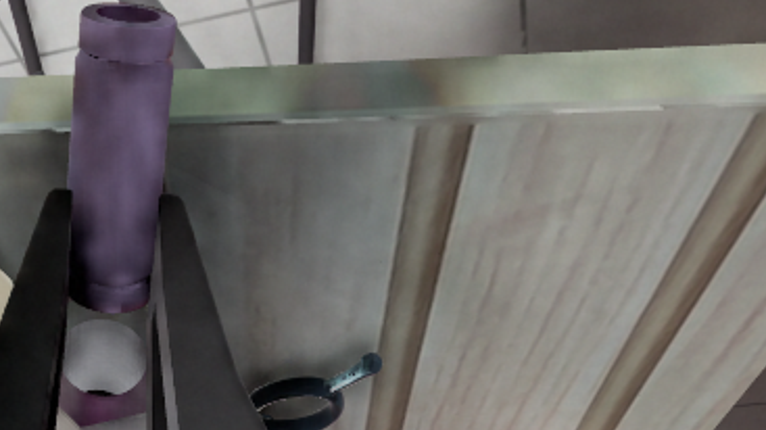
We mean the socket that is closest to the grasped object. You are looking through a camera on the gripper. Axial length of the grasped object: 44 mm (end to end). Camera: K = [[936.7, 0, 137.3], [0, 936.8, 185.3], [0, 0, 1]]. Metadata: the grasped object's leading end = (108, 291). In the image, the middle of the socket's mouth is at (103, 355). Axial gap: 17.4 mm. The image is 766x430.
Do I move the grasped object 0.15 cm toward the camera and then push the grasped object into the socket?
No. Tilt the grasped object's back end 25° toward the camera, pivoting on its leading end. Then make that move, and guide it straight in.
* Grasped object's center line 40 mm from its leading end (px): (126, 42)
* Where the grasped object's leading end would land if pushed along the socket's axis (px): (104, 347)
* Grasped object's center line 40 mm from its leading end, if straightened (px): (122, 113)
